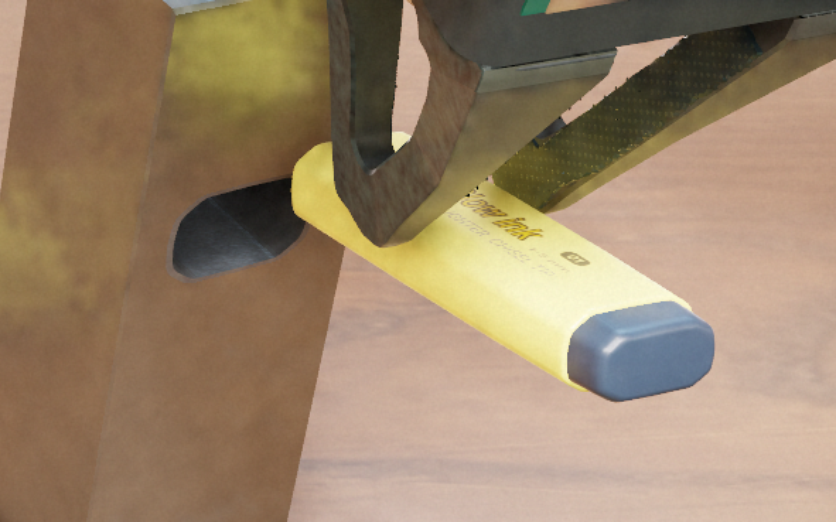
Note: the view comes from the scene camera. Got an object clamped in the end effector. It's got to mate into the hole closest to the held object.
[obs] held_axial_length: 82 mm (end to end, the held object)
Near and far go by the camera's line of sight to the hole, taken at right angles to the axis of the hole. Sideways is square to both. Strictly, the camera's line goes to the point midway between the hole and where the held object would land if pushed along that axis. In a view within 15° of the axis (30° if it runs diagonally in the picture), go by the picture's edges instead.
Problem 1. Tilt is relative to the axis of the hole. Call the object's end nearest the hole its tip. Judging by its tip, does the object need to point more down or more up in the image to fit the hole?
up
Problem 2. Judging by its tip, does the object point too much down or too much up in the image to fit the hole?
down
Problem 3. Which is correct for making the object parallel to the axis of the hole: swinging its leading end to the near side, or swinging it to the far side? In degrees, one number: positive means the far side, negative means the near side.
-15
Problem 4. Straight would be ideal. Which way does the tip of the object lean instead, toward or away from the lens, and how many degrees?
Away from the lens, 15°
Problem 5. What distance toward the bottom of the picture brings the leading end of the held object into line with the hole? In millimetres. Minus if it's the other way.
18.2
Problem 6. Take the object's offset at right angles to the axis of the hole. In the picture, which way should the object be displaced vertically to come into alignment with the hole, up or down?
Down
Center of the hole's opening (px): (242, 227)
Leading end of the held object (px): (357, 177)
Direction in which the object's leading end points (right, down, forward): [-0.49, -0.35, 0.80]
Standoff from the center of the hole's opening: 11.5 mm
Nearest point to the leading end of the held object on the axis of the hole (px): (283, 266)
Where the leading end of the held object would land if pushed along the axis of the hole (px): (315, 140)
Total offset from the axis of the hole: 18.2 mm
